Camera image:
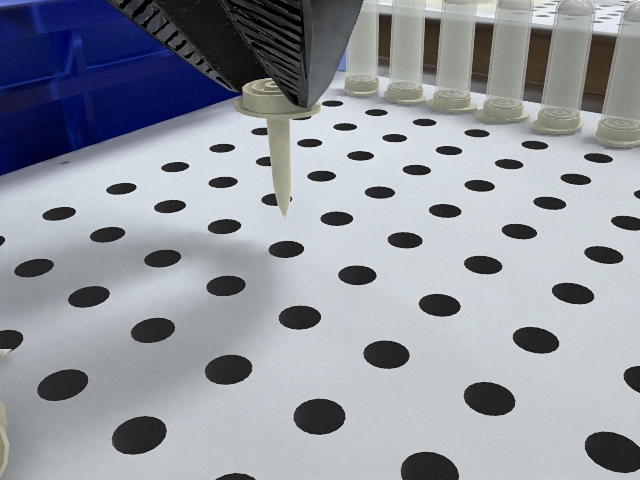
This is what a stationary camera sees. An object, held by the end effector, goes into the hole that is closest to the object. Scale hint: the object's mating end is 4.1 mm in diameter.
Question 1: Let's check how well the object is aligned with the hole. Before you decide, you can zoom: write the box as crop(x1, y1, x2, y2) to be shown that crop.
crop(200, 90, 380, 270)
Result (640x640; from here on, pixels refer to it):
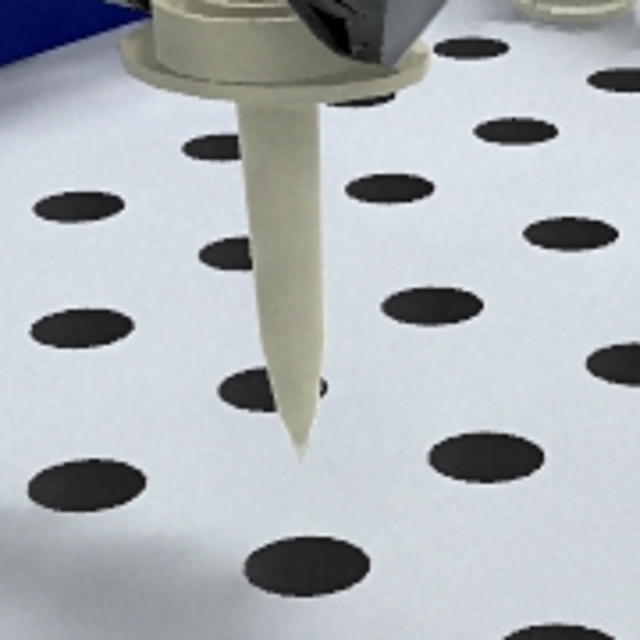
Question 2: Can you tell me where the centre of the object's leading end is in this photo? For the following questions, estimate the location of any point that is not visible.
(301, 466)
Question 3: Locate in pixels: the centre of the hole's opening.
(306, 566)
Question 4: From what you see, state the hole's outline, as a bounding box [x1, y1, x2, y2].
[243, 536, 370, 597]
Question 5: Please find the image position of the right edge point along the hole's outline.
(371, 563)
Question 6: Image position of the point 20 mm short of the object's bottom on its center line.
(285, 226)
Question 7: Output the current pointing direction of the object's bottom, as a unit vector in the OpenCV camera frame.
[0.04, 0.88, 0.48]
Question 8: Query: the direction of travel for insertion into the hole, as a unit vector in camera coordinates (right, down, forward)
[0.01, 0.88, 0.47]
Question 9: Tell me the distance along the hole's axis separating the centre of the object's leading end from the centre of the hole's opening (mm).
9
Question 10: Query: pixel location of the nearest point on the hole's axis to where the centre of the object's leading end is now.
(302, 465)
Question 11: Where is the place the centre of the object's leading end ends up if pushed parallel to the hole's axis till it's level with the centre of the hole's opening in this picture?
(306, 567)
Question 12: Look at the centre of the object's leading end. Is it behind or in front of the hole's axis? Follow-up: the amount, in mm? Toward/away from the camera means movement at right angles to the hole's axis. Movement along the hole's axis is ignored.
0 mm
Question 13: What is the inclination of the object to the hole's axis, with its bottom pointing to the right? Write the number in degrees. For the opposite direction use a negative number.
1
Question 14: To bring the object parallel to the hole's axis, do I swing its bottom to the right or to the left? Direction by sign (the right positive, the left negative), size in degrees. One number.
-1
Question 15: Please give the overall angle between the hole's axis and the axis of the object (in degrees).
2
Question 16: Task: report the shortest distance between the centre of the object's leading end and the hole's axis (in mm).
0
